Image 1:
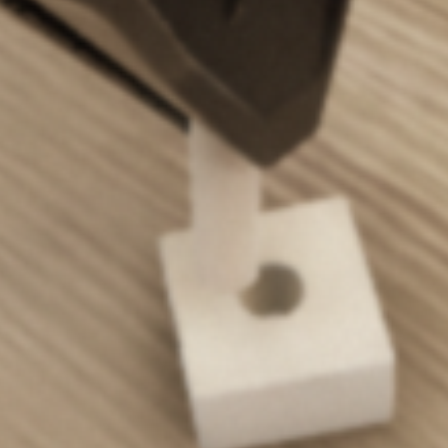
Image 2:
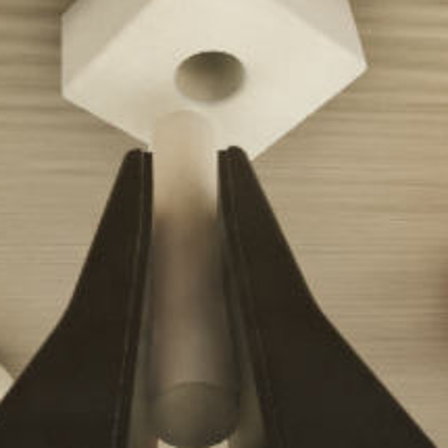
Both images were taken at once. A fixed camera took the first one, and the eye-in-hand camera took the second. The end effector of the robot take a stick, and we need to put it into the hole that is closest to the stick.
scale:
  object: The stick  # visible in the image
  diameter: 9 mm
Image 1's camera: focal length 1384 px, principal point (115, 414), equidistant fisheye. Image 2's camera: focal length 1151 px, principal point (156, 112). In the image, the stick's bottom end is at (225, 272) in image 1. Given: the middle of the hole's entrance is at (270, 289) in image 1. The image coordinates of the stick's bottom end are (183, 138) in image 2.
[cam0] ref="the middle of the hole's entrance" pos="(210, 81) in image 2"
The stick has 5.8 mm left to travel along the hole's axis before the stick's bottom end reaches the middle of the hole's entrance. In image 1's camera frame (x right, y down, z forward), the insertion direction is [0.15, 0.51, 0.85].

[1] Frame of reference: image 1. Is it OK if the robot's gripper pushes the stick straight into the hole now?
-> Not yet. Swing the stick's back end 6° left and 11° toward the camera, pivoting on its leading end. Move the stick 6 mm right and 1 mm away from the camera. Then guide it straight in.
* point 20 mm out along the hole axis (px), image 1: (261, 198)
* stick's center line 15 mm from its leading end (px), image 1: (225, 187)
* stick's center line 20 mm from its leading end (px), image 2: (186, 232)
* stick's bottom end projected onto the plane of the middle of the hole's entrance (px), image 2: (179, 108)
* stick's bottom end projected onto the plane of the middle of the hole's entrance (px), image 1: (229, 297)
